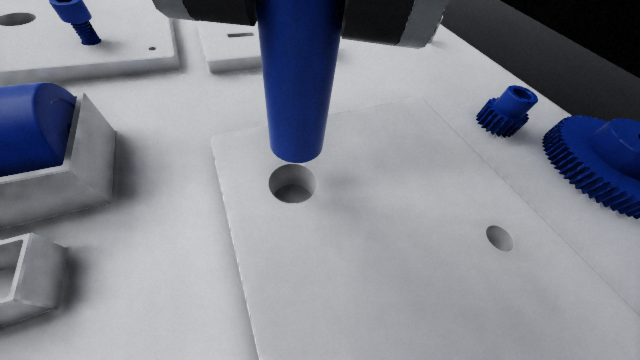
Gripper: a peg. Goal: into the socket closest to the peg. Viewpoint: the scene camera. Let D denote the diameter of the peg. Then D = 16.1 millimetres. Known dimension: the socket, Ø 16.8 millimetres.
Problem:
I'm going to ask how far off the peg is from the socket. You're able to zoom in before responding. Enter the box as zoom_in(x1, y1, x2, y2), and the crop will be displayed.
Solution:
zoom_in(150, 0, 430, 280)
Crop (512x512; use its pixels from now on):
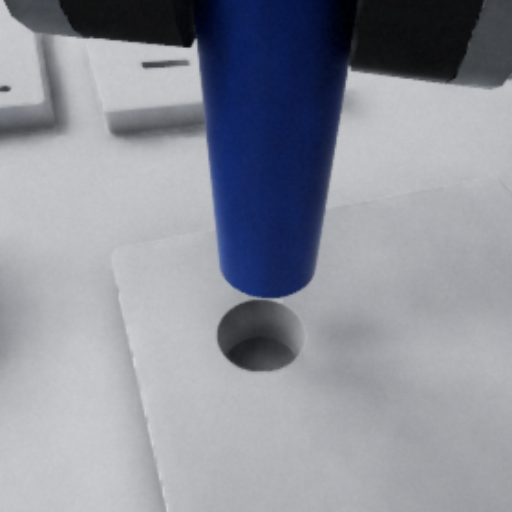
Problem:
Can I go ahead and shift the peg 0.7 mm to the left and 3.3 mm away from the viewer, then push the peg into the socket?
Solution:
Not yet. That move goes the wrong way. Move the peg 0.7 mm to the left and 3.3 mm toward the viewer. Then guide it straight in.
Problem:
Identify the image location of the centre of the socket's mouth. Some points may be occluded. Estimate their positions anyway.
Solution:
[261, 333]
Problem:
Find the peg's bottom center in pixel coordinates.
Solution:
[268, 263]
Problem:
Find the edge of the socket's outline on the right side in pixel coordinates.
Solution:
[305, 335]
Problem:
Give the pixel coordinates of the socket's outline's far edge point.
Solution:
[263, 299]
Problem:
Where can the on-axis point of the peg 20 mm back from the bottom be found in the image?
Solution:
[271, 155]
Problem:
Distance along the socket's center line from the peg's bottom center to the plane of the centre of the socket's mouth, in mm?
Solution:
16.1 mm
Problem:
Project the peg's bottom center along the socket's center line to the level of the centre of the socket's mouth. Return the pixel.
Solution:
[265, 320]
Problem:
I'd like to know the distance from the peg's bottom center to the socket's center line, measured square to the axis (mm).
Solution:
3.3
